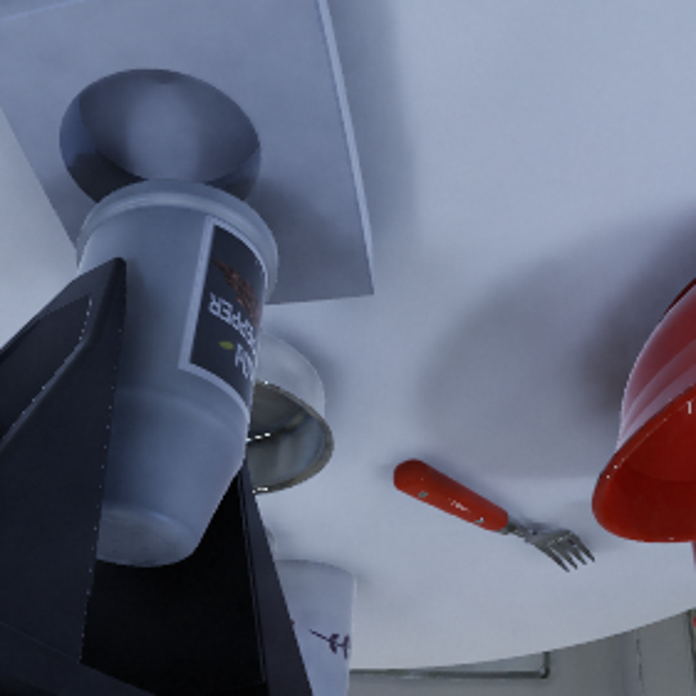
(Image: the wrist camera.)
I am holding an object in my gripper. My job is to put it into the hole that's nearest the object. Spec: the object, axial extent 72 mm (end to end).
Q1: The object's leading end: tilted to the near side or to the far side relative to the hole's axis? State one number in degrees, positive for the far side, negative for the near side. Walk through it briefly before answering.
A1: Leading end at (177, 254)
50 mm back along its center line: (137, 434)
If it were straight, that would be at (133, 441)
The difference has a component of 8.0 px to the near side
At about 2.41 px/mm, that's 8.0 / 2.41 = 3.3 mm
Its tail end leans asin(3.3 / 50) = 4° that way, so its leading end points to the far side
Answer: 4
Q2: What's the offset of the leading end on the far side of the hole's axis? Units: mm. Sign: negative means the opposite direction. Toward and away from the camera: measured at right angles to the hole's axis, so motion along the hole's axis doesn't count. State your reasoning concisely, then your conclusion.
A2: Leading end at (177, 254), hole at (157, 154)
Gap along the axis ≈ 14.7 mm
Pushed straight in, it lands at (187, 212)
Its miss has a component of 47.7 px to the far side
Scale that way ≈ 3.09 px/mm
Offset = 47.7 / 3.09 = 15.4 mm
Answer: 15.4
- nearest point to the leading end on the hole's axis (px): (144, 195)
